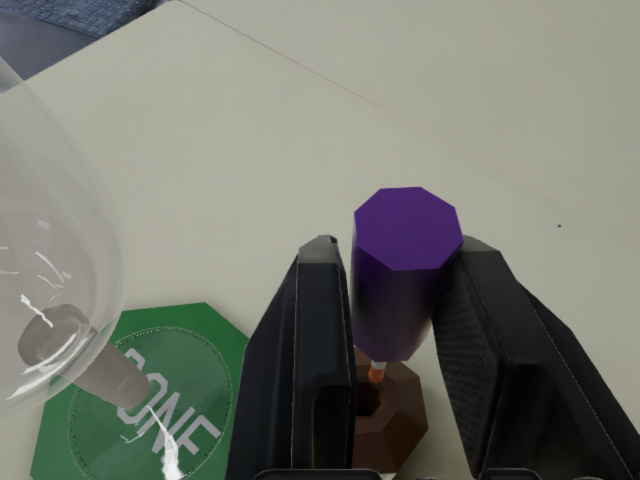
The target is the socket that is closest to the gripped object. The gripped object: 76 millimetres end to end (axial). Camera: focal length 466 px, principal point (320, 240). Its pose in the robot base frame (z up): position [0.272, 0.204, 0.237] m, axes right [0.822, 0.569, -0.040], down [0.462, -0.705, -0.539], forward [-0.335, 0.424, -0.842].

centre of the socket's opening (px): (363, 397)
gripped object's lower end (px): (375, 377)
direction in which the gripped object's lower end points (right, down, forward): [0.02, 0.58, 0.81]
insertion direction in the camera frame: [0.04, 0.54, 0.84]
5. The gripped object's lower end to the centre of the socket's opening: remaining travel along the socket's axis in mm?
Unclear from nearly end-on: probably 11 to 29 mm. A side view would help.
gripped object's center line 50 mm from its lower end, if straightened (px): (389, 309)
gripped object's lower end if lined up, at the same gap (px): (365, 382)
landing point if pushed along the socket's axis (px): (372, 392)
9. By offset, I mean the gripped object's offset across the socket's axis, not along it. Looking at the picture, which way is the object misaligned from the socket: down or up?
Up
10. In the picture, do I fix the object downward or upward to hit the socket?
Fix it downward in the picture.
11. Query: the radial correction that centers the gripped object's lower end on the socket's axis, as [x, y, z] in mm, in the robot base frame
[-1.6, -3.0, 0.0]
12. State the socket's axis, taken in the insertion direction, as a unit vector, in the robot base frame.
[0.00, 0.00, -1.00]
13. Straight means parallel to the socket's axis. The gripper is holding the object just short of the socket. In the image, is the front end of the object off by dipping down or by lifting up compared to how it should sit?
down
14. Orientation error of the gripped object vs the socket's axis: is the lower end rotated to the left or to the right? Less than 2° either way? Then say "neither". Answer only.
neither
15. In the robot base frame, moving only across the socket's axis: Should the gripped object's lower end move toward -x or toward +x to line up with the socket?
-x
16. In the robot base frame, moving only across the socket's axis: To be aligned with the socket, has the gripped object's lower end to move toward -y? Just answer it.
yes
